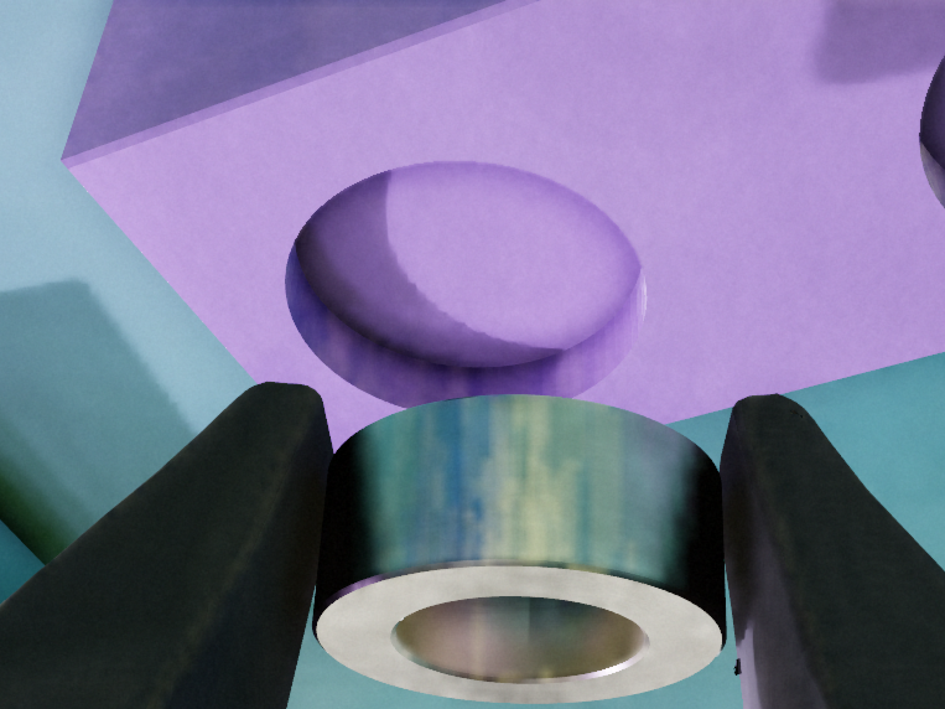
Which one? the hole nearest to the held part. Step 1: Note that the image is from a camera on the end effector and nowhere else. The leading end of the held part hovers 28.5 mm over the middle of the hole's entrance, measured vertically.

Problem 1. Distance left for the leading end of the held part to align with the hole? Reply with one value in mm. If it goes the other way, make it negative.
+5
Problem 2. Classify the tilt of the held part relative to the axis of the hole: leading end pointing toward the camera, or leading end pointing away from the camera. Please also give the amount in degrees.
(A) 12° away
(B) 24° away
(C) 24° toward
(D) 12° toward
D
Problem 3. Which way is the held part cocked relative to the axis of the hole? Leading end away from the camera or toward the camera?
Toward
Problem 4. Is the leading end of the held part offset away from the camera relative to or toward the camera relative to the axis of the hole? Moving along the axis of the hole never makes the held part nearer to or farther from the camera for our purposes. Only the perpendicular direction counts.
Toward
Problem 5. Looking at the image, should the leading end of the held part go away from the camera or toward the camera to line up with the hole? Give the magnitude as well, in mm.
Away, 12 mm
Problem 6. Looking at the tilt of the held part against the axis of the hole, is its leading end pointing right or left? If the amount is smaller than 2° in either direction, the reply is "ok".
ok
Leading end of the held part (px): (526, 488)
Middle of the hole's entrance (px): (467, 302)
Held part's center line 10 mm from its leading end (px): (520, 636)
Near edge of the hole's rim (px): (469, 161)
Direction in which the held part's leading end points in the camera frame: [0.01, -0.90, 0.44]
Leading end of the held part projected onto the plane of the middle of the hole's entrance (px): (531, 192)
